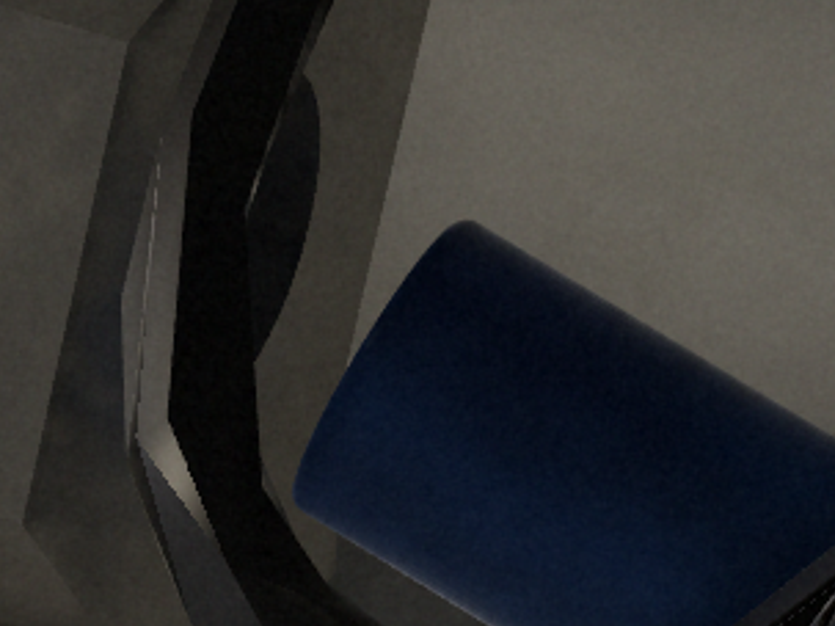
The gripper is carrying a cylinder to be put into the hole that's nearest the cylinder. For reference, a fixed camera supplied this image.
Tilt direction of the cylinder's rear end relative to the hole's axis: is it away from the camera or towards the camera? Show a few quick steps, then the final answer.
If it were straight, the cylinder would be seen about 72° from end-on
It's seen about 83° from end-on
Its rear end leans 83 - 72 = 11° away from the camera, so its leading end points towards the camera
Answer: Away

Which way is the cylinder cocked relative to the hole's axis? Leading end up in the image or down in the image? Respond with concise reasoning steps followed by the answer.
Leading end at (375, 357)
30 mm back along its center line: (677, 541)
If it were straight, that would be at (702, 458)
The difference has a component of 87.4 px down in the image
At about 11.93 px/mm, that's 87.4 / 11.93 = 7.3 mm
Its rear end leans asin(7.3 / 30) = 14° that way, so its leading end points up in the image
Answer: Up

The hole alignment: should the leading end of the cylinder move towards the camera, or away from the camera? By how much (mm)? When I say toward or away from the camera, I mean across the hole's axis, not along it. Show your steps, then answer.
Leading end at (375, 357), hole at (244, 240)
Gap along the axis ≈ 13.4 mm
Pushed straight in, it lands at (233, 314)
Its miss has a component of 11.0 px away from the camera
Scale that way ≈ 3.88 px/mm
Offset = 11.0 / 3.88 = 2.8 mm
Answer: Towards, 2.8 mm

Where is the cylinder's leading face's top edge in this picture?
(462, 212)

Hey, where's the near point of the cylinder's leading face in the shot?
(349, 359)

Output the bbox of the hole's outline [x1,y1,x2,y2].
[165, 69, 320, 412]

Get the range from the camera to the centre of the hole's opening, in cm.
47.5 cm

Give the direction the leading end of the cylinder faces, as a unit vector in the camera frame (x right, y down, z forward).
[-0.85, -0.51, 0.16]
